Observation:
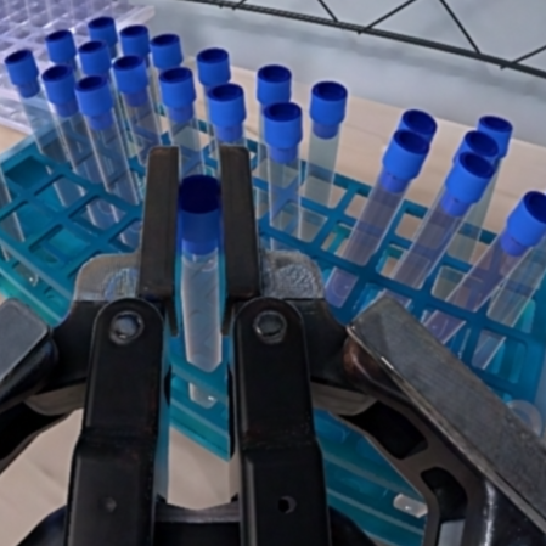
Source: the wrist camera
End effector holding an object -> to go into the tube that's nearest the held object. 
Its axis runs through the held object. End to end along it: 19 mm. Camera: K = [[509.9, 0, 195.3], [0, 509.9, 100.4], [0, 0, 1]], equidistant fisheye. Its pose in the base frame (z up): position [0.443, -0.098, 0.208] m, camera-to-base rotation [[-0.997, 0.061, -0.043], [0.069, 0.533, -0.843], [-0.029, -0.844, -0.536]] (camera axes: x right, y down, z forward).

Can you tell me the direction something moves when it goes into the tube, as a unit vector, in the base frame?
[0.00, 0.00, -1.00]
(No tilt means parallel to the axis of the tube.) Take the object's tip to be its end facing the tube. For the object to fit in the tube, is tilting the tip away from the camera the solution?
No
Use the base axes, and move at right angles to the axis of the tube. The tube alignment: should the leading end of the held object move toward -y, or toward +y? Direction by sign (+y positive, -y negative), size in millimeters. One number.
0
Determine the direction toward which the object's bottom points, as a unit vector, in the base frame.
[0.00, -0.06, -1.00]
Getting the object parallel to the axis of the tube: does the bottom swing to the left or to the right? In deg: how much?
Right, 0.4 degrees
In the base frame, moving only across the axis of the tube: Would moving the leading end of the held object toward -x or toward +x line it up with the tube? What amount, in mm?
0 mm
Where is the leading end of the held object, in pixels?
(200, 242)
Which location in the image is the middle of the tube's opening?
(200, 248)
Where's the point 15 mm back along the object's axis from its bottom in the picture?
(199, 203)
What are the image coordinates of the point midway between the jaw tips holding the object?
(199, 170)
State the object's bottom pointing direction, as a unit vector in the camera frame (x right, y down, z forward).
[0.02, 0.81, 0.58]
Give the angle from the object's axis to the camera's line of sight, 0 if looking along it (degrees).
38.3 degrees
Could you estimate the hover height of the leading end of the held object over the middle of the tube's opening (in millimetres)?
3 mm
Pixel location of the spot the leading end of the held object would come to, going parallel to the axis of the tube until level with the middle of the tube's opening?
(200, 249)
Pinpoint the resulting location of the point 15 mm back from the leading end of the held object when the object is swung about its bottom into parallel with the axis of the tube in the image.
(199, 201)
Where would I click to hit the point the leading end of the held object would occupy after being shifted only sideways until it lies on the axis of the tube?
(200, 242)
